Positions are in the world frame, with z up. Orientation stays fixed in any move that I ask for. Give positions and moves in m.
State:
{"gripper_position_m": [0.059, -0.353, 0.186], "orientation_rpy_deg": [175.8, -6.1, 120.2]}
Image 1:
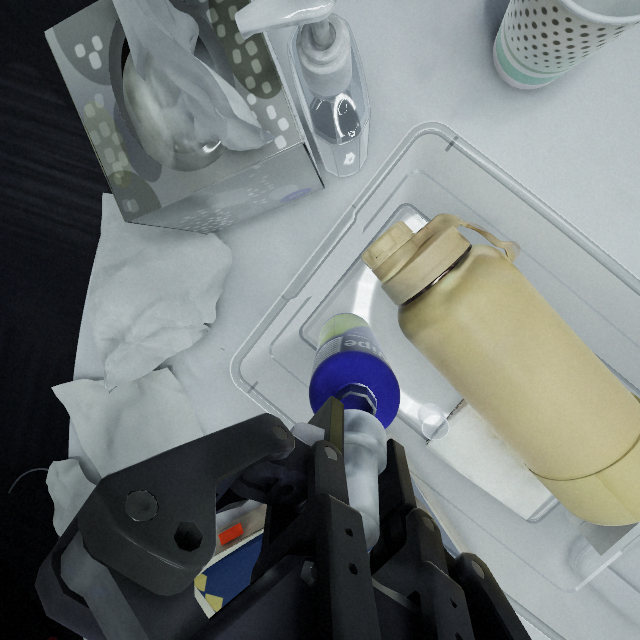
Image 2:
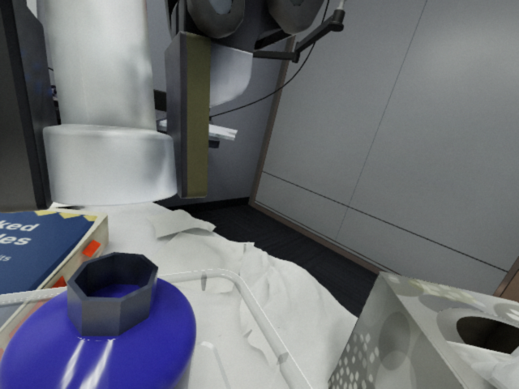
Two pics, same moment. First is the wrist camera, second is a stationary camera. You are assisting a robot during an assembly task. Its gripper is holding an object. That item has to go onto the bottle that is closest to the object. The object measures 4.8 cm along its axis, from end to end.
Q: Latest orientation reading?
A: [175.8, -6.1, 120.2]
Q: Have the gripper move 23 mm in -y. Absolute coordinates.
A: [0.059, -0.376, 0.186]
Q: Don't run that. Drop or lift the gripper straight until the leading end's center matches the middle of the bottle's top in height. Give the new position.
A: [0.059, -0.353, 0.160]
